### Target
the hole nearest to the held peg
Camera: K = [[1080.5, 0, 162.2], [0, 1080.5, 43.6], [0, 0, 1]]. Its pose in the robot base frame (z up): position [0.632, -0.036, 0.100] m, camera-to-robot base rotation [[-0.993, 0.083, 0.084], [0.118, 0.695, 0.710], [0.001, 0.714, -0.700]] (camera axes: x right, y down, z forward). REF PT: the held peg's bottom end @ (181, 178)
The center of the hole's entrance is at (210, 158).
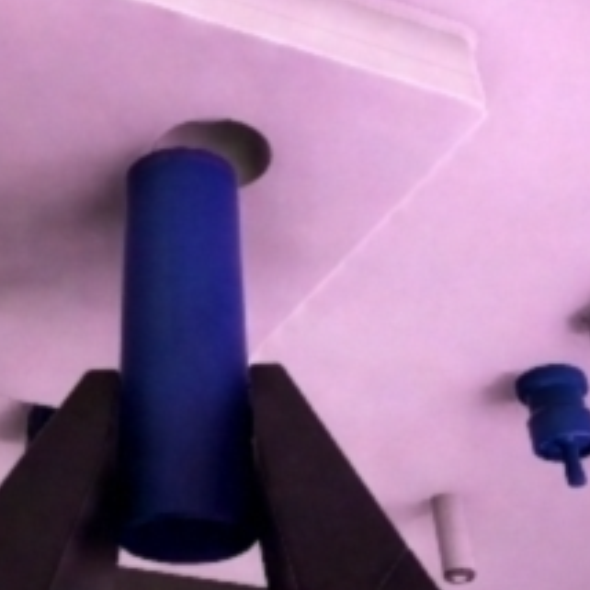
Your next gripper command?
Move the held peg 4.2 mm right and 3.3 mm towards the camera. Then slide it straight in.

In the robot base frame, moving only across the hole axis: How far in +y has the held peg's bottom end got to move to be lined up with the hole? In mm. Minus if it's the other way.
-2.9

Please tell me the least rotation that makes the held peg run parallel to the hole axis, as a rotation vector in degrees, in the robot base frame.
[1, 0, 0]

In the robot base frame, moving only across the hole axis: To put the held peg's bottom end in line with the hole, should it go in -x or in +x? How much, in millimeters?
4.5 mm -x

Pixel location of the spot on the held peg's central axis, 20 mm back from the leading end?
(182, 305)

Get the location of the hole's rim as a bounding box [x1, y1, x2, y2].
[151, 119, 270, 193]

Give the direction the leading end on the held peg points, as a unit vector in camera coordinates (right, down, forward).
[0.00, -0.73, 0.68]

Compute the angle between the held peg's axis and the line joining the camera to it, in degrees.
54

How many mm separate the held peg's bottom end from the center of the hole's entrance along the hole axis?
1.0 mm

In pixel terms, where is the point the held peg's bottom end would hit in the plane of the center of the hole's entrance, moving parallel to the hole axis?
(181, 173)

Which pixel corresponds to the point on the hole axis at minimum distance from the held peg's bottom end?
(211, 163)

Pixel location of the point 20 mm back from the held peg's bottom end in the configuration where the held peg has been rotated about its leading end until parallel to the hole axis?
(183, 303)

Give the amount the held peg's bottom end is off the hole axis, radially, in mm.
5.3
